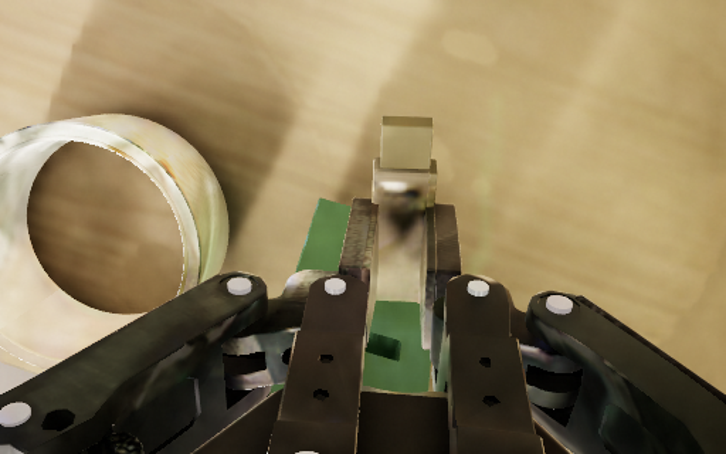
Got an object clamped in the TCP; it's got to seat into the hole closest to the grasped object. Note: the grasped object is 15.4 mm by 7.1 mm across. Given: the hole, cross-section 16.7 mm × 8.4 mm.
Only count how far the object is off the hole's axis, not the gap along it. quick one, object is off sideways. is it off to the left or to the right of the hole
to the right
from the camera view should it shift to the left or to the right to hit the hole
to the left
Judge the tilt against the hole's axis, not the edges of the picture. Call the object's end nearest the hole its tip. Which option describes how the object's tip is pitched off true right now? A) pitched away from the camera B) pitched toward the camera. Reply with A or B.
A
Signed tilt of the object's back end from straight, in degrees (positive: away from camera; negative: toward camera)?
-4°
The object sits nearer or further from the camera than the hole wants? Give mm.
Further, 2 mm.
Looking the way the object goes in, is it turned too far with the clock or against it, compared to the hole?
Against it
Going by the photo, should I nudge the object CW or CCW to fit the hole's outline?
Nudge it 7° CW.
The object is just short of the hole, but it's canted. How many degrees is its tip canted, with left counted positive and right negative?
-12°
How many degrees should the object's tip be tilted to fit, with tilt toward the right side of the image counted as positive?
-12°
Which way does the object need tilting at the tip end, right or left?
Left
